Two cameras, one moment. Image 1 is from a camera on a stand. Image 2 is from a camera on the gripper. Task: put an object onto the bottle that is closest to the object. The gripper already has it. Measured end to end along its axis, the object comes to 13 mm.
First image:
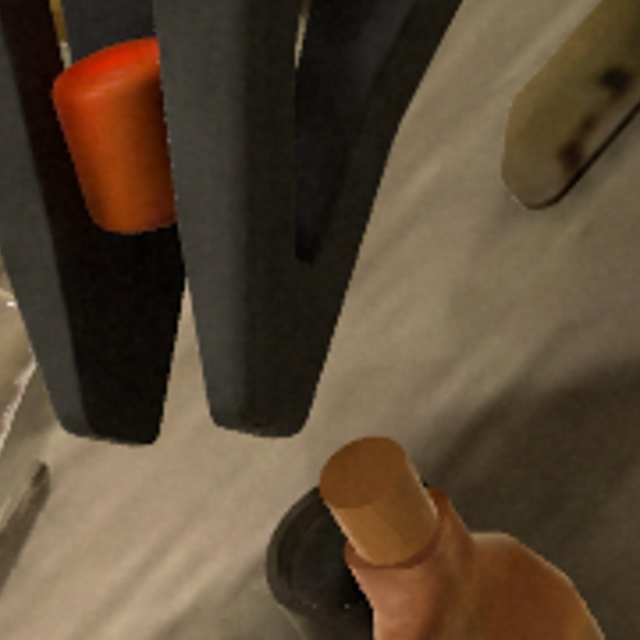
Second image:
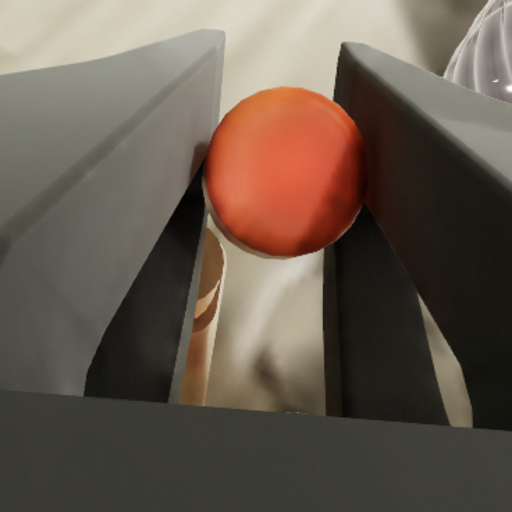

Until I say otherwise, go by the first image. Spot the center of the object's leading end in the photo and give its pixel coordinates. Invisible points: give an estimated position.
(161, 204)
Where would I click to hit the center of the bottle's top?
(361, 471)
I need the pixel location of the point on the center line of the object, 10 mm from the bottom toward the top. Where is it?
(126, 99)
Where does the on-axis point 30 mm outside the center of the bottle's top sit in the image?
(233, 261)
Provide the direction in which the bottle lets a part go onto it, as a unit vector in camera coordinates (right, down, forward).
[0.45, 0.60, 0.67]
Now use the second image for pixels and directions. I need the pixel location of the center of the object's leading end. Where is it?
(277, 179)
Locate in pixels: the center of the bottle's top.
(183, 260)
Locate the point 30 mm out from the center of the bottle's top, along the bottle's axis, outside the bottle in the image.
(210, 161)
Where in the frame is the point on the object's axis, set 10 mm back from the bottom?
(285, 171)
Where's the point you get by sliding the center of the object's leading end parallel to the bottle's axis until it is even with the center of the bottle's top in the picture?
(227, 293)
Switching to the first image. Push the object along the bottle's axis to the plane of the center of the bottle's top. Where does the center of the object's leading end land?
(318, 454)
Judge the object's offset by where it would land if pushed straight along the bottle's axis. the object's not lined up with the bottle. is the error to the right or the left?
to the left
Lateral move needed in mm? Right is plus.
2.8 mm
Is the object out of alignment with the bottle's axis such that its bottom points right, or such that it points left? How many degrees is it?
Left, 13°
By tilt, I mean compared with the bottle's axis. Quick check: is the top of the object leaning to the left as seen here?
No.
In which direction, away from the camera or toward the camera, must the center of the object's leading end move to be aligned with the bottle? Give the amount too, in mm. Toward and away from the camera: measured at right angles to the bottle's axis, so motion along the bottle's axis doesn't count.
Toward, 5.5 mm
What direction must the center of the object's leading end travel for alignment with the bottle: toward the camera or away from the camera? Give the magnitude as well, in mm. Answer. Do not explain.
Toward, 5.5 mm
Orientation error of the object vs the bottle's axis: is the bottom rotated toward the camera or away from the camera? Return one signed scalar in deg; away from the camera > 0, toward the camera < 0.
-12
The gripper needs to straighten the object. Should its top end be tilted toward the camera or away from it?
toward
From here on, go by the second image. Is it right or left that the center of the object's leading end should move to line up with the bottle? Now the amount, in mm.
Left, 6.0 mm
